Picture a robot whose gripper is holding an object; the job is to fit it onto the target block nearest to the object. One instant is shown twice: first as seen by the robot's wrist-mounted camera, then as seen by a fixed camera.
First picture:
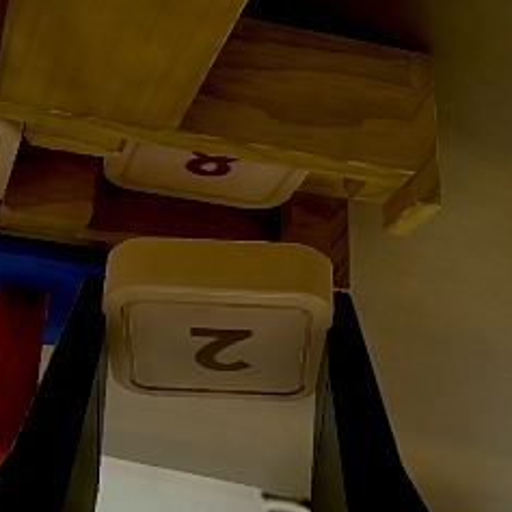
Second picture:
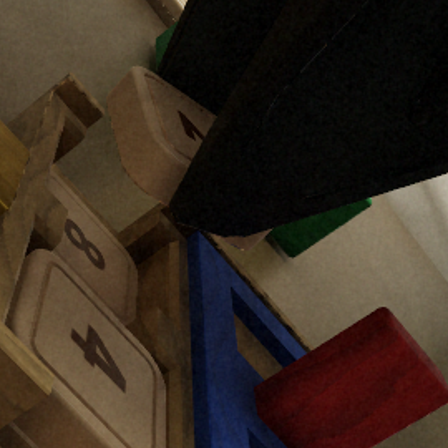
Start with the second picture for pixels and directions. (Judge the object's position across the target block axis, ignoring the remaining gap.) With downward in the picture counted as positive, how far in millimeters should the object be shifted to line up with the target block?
+1 mm
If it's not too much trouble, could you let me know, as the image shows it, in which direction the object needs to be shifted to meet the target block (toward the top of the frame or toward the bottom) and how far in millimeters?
Toward the bottom of the frame, 1 mm
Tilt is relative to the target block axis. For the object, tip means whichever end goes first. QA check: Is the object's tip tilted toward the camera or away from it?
The tip is tilted 6° away from the camera.
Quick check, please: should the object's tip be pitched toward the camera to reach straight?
Yes
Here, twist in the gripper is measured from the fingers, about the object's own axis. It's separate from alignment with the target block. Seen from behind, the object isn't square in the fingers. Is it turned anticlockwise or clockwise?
anticlockwise
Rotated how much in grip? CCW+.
+2°
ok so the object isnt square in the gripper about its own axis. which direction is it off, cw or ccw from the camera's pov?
ccw
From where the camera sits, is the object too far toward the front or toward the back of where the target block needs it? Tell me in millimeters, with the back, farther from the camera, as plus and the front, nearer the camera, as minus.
+2 mm
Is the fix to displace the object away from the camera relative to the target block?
No
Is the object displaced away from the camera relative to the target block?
Yes
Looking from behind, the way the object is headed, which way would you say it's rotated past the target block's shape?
Counterclockwise.
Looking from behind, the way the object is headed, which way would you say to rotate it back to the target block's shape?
Clockwise.
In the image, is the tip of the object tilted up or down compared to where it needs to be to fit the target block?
down
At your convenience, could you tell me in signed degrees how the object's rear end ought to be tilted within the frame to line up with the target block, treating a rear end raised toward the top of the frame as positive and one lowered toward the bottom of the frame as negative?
-9°
